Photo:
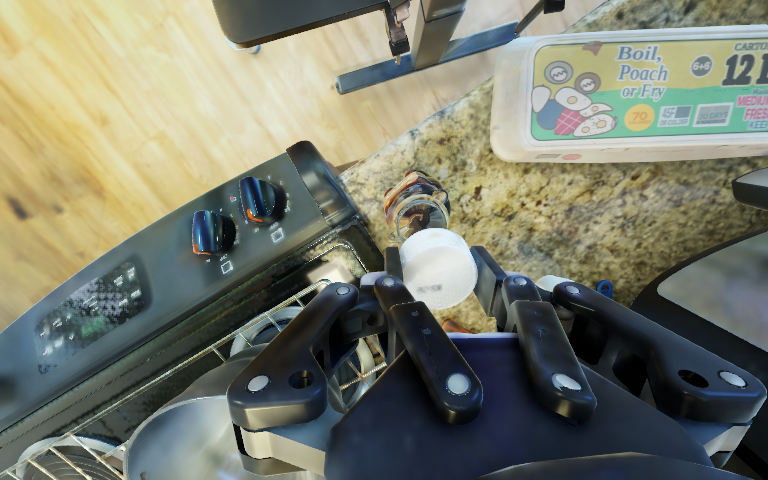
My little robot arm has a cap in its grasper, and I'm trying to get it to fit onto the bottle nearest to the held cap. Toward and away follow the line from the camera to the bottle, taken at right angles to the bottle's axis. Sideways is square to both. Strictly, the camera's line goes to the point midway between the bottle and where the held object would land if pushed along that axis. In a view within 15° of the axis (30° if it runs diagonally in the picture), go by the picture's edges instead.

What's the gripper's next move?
Tilt the cap's back end 11° toward the viewer, pivoting on its leading end. Move the cap 9.8 mm toward the viewer. Then push it straight on.
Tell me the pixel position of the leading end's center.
(433, 260)
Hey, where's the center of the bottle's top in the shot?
(422, 227)
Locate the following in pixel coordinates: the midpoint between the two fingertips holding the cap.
(433, 259)
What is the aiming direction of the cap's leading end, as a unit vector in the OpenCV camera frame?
[-0.02, -0.46, 0.89]
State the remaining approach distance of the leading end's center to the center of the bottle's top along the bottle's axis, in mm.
Can't tell exactly from this far: probably 32 to 53 mm. A closer look would settle it.
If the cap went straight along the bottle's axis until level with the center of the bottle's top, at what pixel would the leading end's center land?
(426, 240)
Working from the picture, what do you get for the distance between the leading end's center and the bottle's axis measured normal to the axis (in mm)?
9.8 mm
